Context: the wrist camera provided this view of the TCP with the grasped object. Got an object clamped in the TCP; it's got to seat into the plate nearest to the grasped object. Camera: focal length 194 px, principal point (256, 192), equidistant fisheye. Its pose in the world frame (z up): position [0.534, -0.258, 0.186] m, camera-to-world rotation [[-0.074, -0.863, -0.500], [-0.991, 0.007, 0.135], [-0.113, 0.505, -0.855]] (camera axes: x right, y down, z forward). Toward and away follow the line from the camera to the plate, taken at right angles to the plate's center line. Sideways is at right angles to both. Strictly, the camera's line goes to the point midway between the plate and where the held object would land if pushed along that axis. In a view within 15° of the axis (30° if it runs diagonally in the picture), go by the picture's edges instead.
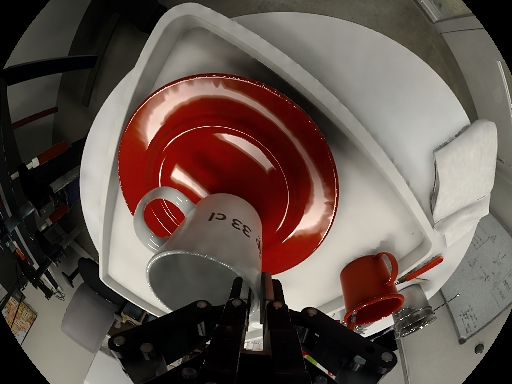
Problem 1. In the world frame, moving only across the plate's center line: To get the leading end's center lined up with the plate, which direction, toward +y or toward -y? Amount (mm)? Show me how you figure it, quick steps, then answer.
Move to the right ≈ -31.1 mm, along [-0.51, -0.86, 0.00]
Move away from the viewer ≈ -14.1 mm, along [-0.86, 0.51, 0.00]
y: -31.1 × -0.86 + -14.1 × 0.51 = 19.6 mm
So: +y, 19.6 mm

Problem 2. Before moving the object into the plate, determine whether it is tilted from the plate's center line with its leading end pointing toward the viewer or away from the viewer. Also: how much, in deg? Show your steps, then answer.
If it were straight, the object would be seen about 44° from end-on
It's seen about 33° from end-on
Its tail end leans 44 - 33 = 11° toward the viewer, so its leading end points away from the viewer
So: away, 11°

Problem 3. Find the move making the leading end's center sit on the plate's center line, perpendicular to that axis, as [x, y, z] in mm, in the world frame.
[28.0, 19.6, 0.0]

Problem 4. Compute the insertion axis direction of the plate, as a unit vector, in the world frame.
[0.00, 0.00, -1.00]

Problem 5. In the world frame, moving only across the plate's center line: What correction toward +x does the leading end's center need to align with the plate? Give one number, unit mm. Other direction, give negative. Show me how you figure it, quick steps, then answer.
Move to the right ≈ -31.1 mm, along [-0.51, -0.86, 0.00]
Move away from the viewer ≈ -14.1 mm, along [-0.86, 0.51, 0.00]
x: -31.1 × -0.51 + -14.1 × -0.86 = 28.0 mm
So: 28.0

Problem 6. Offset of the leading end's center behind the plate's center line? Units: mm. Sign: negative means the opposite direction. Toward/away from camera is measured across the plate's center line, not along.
14.1

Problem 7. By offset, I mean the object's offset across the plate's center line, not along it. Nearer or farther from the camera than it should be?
farther
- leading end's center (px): (224, 228)
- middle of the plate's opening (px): (204, 202)
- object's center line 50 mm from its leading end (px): (213, 257)
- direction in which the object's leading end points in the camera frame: [0.05, -0.34, 0.94]
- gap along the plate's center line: 8.2 mm
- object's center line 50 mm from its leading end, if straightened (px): (212, 264)
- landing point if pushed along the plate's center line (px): (226, 223)
